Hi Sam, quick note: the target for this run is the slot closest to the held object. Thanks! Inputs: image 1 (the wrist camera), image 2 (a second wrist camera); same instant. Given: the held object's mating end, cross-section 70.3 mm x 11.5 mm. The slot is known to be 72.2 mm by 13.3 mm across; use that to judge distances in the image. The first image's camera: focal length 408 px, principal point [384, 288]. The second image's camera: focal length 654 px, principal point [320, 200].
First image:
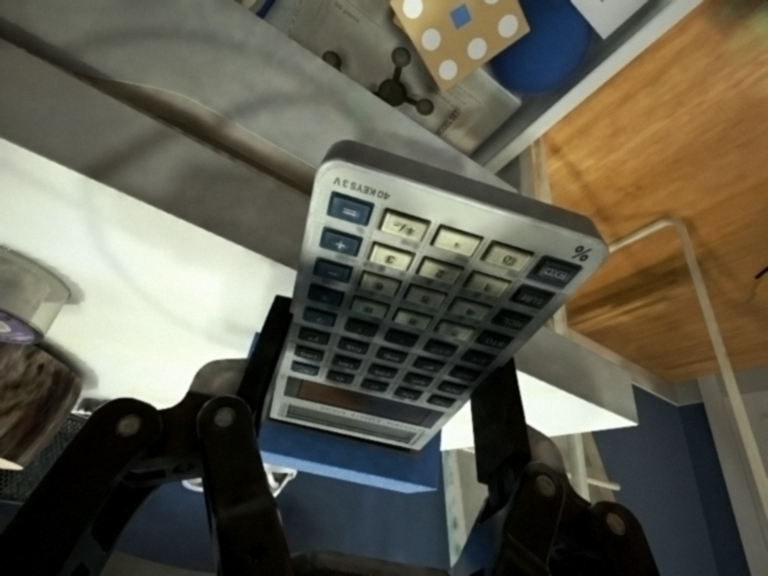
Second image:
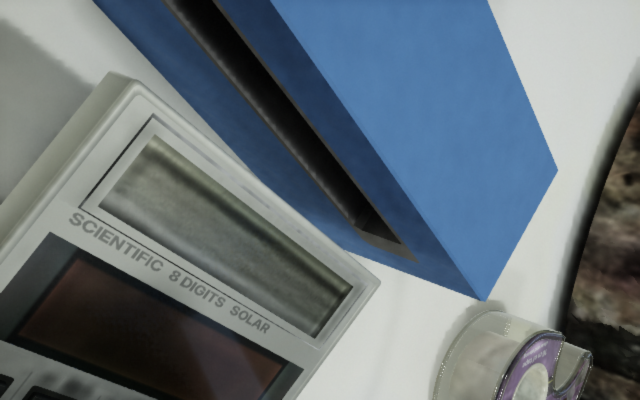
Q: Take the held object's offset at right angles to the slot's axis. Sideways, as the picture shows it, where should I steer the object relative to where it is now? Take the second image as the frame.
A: Further left

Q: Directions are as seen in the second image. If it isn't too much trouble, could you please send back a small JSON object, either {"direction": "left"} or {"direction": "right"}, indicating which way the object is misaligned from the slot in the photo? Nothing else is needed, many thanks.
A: {"direction": "right"}

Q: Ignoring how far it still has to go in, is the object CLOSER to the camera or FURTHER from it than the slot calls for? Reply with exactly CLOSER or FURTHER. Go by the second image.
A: CLOSER

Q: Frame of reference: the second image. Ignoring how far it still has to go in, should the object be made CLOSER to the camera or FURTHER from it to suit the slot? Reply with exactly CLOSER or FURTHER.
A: FURTHER

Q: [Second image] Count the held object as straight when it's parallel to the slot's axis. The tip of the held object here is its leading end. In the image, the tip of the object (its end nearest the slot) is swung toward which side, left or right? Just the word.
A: right

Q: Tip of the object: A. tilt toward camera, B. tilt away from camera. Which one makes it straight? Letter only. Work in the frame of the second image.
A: B
